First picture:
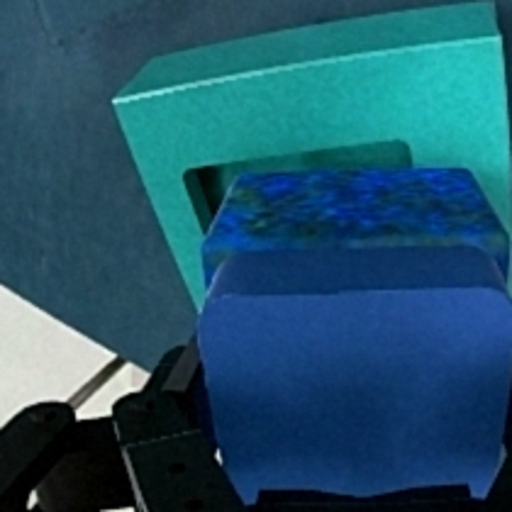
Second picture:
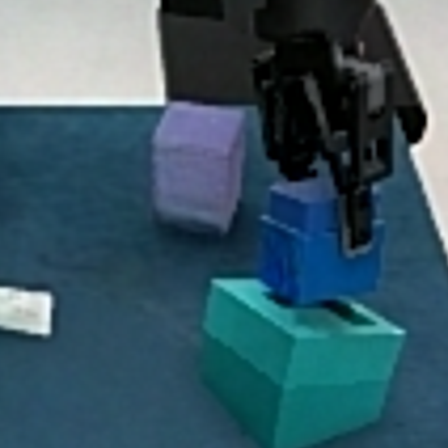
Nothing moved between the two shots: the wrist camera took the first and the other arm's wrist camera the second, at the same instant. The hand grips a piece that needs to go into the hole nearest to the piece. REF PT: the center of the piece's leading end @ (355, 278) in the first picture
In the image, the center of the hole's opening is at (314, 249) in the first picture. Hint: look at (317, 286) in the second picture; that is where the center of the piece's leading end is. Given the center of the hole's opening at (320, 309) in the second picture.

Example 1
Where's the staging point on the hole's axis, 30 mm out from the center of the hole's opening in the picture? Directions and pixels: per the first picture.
(300, 319)
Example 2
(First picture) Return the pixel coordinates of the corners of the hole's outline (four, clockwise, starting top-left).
(179, 170), (408, 138), (434, 319), (242, 333)
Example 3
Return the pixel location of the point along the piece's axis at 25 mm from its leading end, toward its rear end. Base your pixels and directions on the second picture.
(319, 247)
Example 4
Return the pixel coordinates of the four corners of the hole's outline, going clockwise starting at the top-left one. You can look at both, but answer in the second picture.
(259, 292), (326, 292), (381, 325), (312, 327)
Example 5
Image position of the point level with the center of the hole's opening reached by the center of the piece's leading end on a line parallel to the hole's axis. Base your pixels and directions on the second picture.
(313, 302)
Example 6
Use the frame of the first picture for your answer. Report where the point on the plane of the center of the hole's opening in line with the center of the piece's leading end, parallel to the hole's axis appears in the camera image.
(358, 253)
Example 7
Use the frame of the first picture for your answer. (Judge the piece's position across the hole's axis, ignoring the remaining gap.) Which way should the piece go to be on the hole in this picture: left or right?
left
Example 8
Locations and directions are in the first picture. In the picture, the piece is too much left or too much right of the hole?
Too much right
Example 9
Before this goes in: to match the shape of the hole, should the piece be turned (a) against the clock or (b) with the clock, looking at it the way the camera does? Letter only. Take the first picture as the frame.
a
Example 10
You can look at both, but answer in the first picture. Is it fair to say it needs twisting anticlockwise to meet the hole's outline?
Yes
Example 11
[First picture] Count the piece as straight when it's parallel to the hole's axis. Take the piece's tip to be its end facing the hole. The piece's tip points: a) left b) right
a
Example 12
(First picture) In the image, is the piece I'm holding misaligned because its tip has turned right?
No
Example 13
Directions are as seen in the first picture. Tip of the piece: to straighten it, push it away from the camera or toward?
Toward
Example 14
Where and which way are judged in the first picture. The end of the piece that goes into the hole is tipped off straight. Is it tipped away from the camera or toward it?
away
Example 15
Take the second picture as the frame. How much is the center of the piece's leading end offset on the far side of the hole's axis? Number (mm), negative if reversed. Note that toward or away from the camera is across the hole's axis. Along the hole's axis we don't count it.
11.7
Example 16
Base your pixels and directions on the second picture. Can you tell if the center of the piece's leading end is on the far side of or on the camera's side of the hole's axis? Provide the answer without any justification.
Far side
